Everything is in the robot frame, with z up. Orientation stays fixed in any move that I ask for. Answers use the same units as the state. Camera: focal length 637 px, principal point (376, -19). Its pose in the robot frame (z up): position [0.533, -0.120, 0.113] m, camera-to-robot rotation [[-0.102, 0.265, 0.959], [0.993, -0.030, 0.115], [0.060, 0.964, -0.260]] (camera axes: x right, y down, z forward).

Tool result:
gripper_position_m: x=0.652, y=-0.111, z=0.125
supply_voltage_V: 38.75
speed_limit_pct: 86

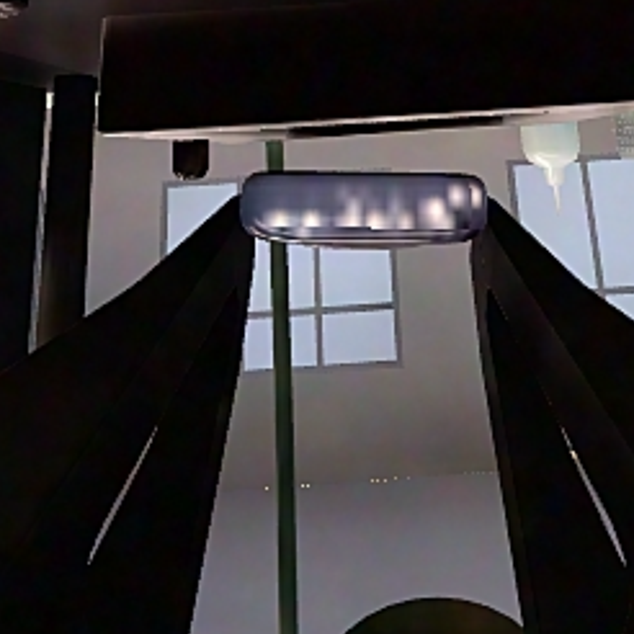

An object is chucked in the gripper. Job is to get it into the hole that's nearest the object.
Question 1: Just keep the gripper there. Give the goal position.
x=0.652, y=-0.111, z=0.125
